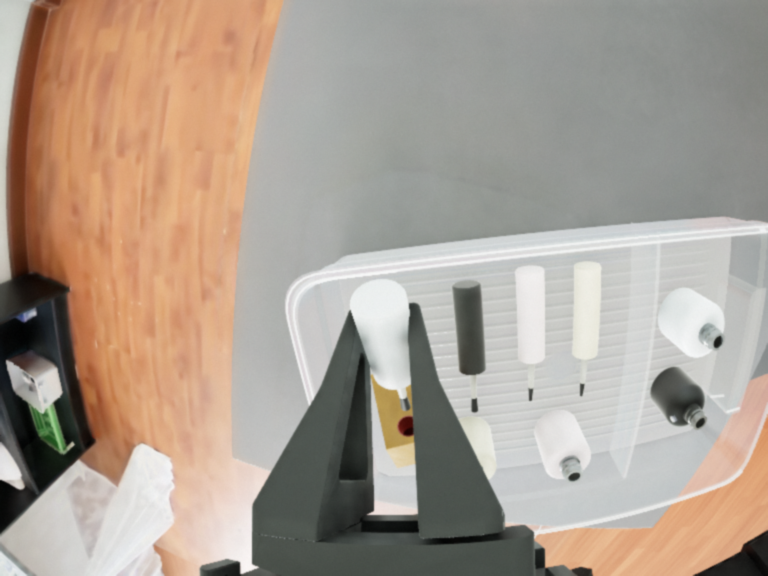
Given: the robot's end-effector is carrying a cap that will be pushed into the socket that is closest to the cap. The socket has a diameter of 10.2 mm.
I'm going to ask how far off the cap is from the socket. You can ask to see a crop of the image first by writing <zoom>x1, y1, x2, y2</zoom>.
<zoom>360, 360, 460, 460</zoom>
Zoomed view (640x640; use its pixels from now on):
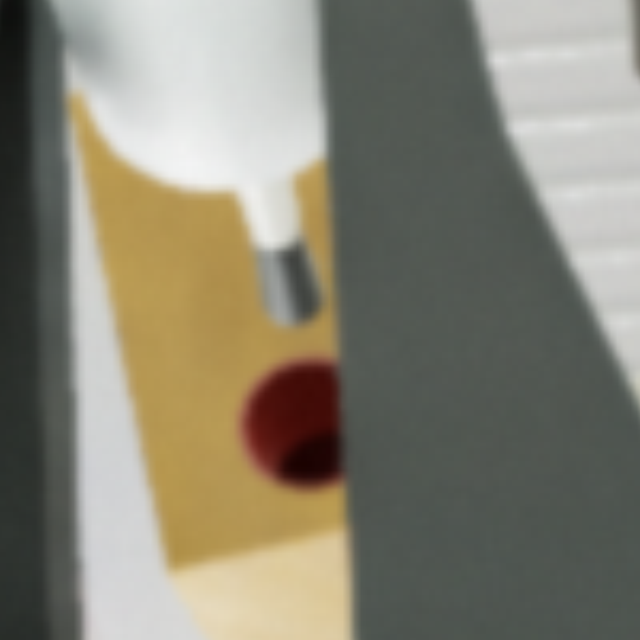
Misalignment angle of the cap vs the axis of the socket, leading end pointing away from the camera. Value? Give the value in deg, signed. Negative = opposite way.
-5
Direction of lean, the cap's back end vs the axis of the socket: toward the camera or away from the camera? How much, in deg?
away, 5 degrees
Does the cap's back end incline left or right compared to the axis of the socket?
right
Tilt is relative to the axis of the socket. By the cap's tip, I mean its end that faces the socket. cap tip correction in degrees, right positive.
2
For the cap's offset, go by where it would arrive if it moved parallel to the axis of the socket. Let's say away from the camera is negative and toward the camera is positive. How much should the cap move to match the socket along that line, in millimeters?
+2 mm
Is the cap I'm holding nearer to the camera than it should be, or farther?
It's farther than it should be.
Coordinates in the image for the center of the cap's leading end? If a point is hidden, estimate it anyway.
(294, 300)
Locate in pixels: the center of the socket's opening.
(310, 422)
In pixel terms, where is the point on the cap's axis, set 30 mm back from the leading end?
(234, 71)
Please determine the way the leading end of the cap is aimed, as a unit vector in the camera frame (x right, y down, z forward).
[0.17, 0.71, 0.68]
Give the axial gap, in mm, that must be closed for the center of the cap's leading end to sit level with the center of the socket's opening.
17 mm
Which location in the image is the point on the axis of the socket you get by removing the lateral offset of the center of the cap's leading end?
(280, 337)
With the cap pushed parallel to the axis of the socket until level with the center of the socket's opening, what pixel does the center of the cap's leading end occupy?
(323, 387)
